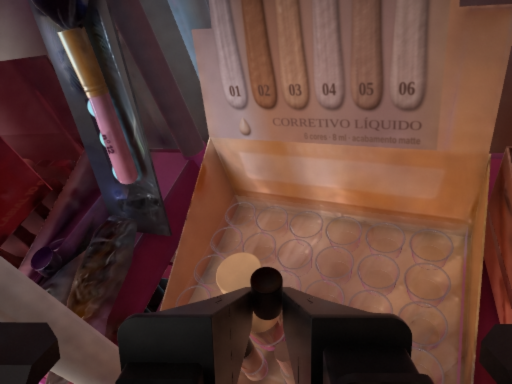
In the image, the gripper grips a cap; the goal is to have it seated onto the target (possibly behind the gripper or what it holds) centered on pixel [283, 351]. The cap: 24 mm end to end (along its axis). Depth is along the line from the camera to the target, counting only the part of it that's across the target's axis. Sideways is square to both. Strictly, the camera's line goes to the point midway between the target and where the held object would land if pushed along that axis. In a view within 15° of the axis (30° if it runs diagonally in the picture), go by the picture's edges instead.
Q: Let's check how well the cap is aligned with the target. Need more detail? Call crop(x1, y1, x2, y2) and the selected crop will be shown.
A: crop(230, 240, 350, 360)
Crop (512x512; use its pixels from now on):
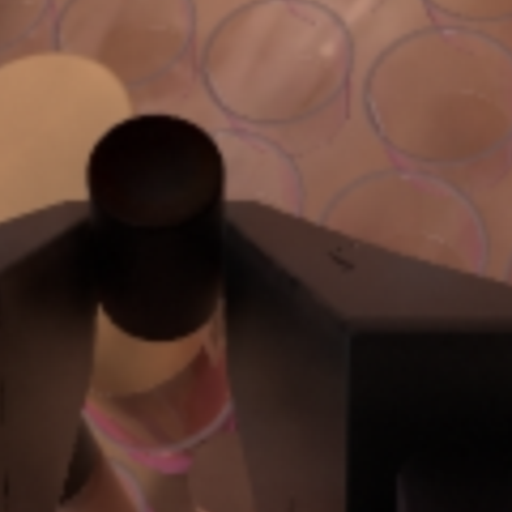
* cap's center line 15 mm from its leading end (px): [156, 211]
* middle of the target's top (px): [230, 475]
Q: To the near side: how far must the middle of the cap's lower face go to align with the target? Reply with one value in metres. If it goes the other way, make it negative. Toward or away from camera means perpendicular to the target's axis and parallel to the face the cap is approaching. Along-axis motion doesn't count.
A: 0.008
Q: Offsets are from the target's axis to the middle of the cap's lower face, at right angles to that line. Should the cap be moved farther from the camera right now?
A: No
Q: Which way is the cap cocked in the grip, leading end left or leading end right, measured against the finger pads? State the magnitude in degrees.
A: 0.0°
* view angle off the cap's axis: 31.3°
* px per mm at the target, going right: 8.0
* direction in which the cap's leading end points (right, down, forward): [0.05, 0.75, 0.66]
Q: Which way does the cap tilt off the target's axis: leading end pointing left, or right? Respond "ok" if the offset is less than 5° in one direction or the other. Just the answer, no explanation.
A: left
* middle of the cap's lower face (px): [160, 286]
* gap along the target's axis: 0.035 m
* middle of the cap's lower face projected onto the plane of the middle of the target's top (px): [221, 412]
